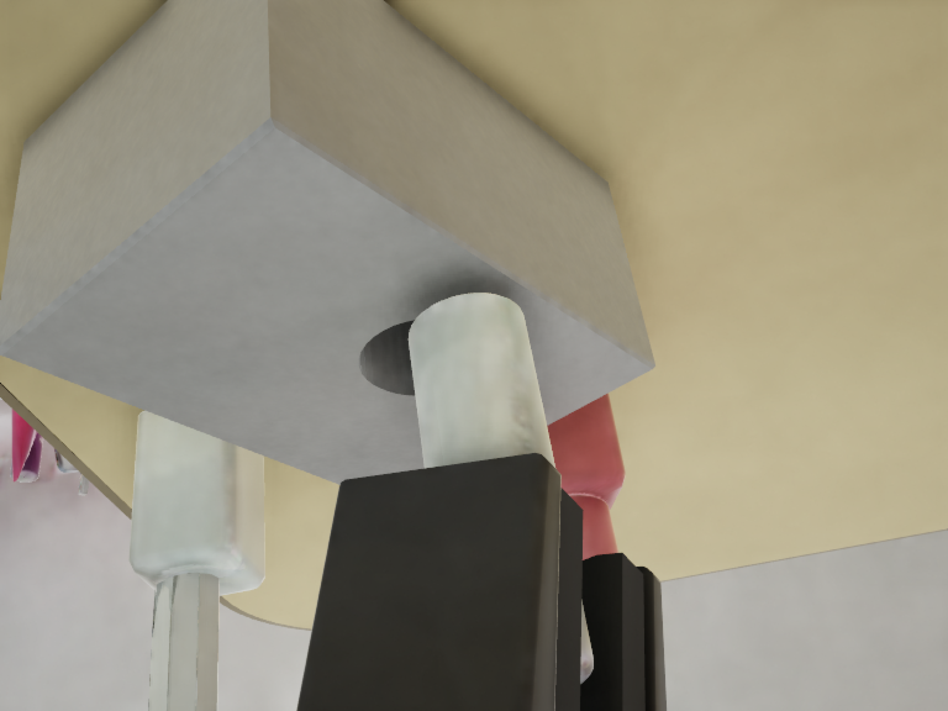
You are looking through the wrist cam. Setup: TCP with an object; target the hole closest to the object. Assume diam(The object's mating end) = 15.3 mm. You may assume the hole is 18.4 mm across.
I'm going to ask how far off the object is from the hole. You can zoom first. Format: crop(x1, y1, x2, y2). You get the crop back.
crop(200, 30, 680, 510)
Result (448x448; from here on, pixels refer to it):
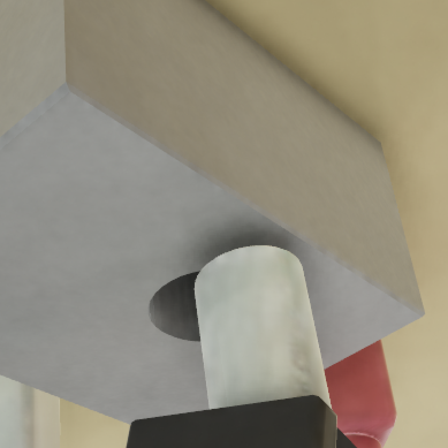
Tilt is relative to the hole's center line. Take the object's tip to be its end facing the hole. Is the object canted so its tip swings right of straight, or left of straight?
Left
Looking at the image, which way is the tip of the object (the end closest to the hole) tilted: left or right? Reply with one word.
left
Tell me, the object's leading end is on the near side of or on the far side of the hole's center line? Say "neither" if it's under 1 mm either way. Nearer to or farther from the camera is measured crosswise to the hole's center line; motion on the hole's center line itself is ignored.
near side
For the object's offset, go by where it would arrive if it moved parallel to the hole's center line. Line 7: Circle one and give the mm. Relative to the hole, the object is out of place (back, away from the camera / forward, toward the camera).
Forward, toward the camera, 11.8 mm
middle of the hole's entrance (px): [211, 307]
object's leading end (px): [247, 271]
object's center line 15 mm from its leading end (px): [264, 364]
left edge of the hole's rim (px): [148, 315]
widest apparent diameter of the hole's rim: 125 px
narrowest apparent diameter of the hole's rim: 71 px
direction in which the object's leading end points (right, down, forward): [-0.15, -0.81, 0.56]
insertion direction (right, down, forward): [-0.12, -0.82, 0.56]
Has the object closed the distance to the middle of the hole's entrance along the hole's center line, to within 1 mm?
no
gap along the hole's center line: 3.0 mm
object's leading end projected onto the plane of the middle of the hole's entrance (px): [244, 254]
